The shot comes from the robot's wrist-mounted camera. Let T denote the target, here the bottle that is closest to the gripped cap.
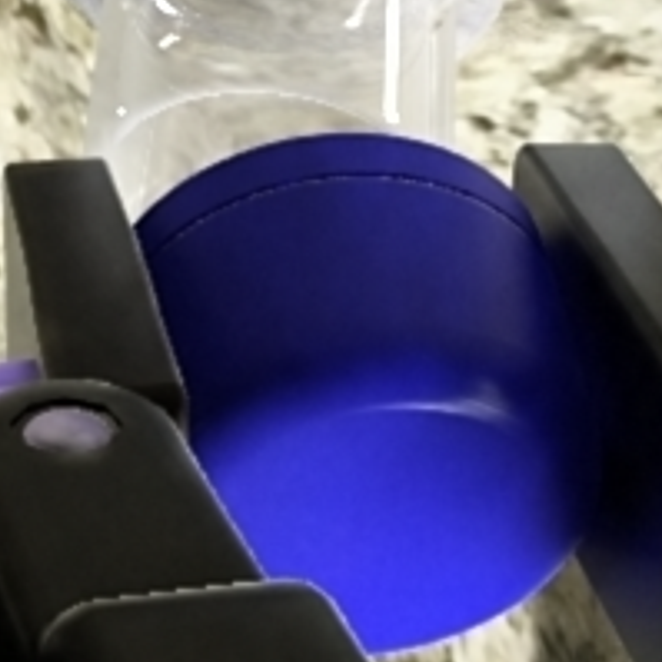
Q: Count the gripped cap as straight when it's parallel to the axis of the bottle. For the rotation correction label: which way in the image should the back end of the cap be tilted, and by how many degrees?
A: Left, 12°
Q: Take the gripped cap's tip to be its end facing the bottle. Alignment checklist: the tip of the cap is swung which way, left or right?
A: left
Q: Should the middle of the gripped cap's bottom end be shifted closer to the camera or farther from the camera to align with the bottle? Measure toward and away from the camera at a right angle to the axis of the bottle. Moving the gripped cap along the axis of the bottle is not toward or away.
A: closer
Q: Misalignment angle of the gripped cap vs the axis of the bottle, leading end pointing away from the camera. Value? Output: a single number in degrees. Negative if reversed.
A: 10
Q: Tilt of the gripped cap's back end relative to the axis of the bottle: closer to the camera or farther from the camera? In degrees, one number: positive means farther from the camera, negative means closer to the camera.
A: -10
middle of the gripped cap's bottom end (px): [319, 297]
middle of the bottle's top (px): [263, 194]
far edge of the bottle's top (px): [258, 301]
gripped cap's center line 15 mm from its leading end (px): [360, 470]
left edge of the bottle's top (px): [76, 178]
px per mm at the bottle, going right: 14.9
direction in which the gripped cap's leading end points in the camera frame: [-0.03, -0.61, 0.79]
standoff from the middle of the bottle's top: 6.2 mm
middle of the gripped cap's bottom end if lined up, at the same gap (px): [257, 268]
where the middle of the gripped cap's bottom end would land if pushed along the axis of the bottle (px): [323, 222]
